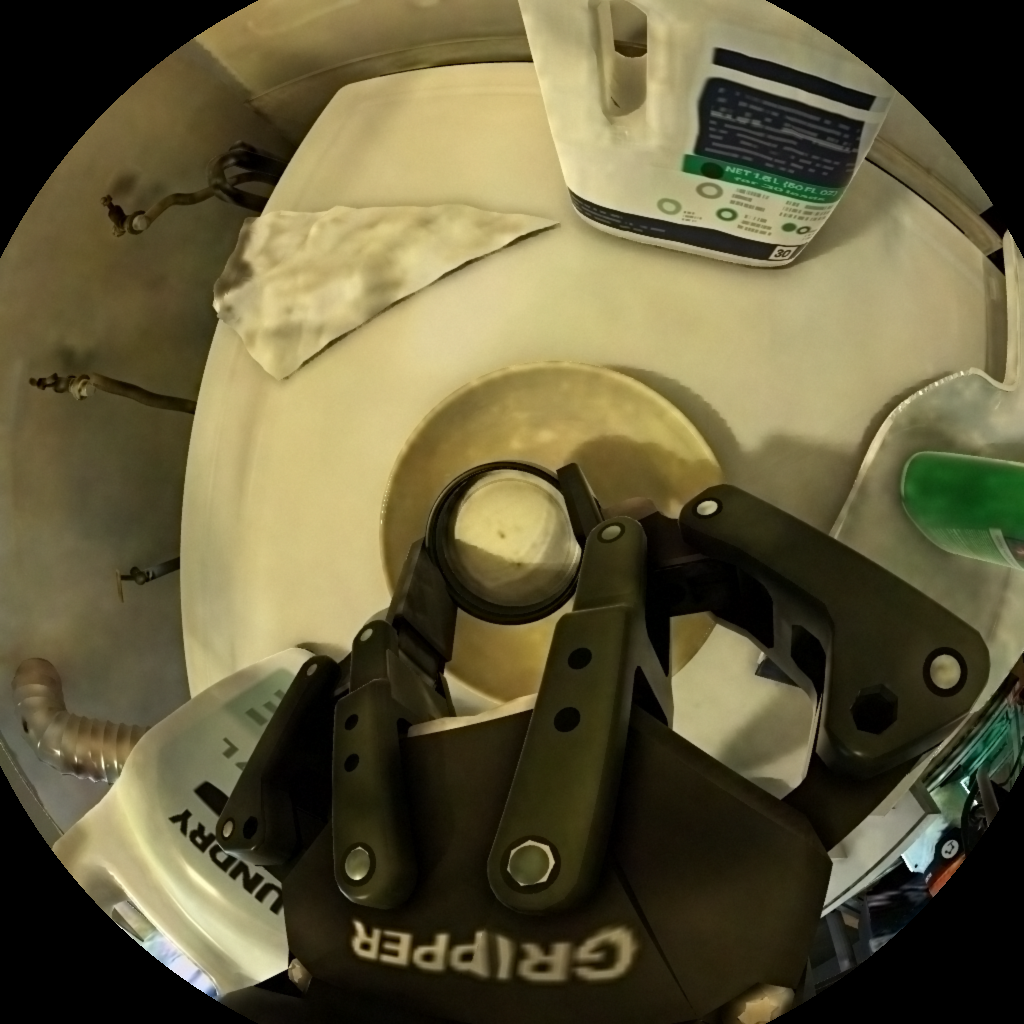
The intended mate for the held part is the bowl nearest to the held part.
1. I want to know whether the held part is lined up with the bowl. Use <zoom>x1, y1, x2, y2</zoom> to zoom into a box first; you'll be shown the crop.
<zoom>160, 210, 750, 800</zoom>
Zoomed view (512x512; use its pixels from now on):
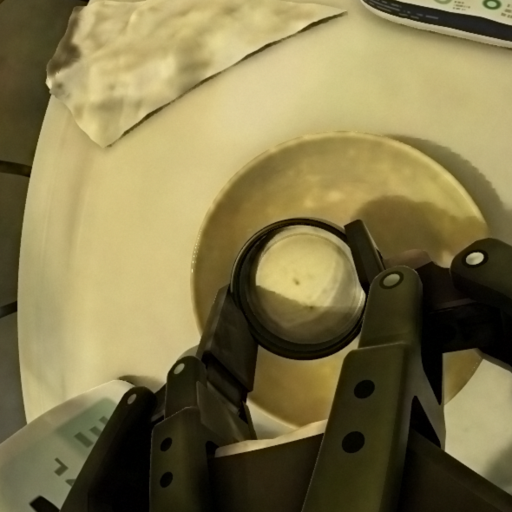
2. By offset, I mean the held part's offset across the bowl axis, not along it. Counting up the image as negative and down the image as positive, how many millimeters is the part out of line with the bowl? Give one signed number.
-10 mm
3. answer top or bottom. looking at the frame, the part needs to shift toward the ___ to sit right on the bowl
bottom
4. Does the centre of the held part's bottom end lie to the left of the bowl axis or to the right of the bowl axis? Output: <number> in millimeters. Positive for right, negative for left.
-9
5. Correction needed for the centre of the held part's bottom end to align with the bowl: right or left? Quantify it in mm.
right, 9 mm
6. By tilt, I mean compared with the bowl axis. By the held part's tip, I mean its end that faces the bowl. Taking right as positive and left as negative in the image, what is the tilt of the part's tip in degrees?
-3°
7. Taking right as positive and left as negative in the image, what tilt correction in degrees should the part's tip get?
3°
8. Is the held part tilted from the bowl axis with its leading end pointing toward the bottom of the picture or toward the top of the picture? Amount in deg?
up, 4°
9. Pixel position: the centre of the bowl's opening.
(335, 300)
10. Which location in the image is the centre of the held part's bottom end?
(305, 284)
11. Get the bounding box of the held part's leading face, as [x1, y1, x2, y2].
[242, 216, 372, 345]
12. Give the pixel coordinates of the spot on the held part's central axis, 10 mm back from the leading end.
(299, 291)
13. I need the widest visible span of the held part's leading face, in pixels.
131 px
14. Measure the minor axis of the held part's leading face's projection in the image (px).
127 px
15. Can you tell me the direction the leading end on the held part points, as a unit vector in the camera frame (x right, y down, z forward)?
[0.18, -0.19, 0.96]
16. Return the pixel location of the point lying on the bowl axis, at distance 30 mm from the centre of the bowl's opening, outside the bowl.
(322, 320)
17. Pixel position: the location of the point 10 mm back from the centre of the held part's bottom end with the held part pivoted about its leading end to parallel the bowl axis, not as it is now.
(298, 289)
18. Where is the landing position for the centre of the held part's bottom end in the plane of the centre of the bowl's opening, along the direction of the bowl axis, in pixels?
(316, 275)
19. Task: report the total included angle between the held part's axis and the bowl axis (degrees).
5°
